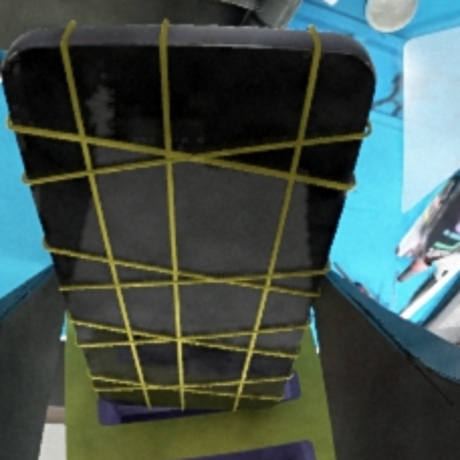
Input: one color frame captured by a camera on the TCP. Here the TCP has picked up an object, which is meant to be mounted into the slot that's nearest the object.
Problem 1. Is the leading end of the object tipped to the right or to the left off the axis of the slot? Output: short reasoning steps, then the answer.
Leading end at (189, 401)
50 mm back along its center line: (188, 344)
If it were straight, that would be at (177, 352)
The difference has a component of 12.5 px to the right
At about 2.92 px/mm, that's 12.5 / 2.92 = 4.3 mm
Its back end leans asin(4.3 / 50) = 5° that way, so its leading end points to the left
Final answer: Left
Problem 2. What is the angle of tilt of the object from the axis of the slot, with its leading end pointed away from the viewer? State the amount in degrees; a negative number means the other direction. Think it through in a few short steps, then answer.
If it were straight, the object would be seen about 20° from end-on
It's seen about 23° from end-on
Its back end leans 23 - 20 = 3° away from the viewer, so its leading end points toward the viewer
Final answer: -3
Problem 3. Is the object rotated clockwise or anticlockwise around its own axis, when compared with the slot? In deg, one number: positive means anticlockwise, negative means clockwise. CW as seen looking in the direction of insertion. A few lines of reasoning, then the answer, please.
Across its leading end, its midline runs from (116, 397) to (262, 402)
Matched to the slot, that would run from (115, 407) to (261, 392)
So it's rolled about 9° clockwise
Final answer: -9
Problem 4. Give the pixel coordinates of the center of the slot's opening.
(198, 398)
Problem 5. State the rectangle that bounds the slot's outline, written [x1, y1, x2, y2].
[107, 370, 292, 423]
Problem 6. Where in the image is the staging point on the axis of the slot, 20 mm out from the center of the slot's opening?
(195, 382)
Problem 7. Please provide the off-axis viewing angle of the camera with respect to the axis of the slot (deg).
20°
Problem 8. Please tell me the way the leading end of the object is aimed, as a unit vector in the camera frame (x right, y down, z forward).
[0.01, 0.68, 0.73]
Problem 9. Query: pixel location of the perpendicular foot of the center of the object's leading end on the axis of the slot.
(198, 396)
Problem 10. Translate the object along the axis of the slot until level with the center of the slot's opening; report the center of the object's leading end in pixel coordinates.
(189, 403)
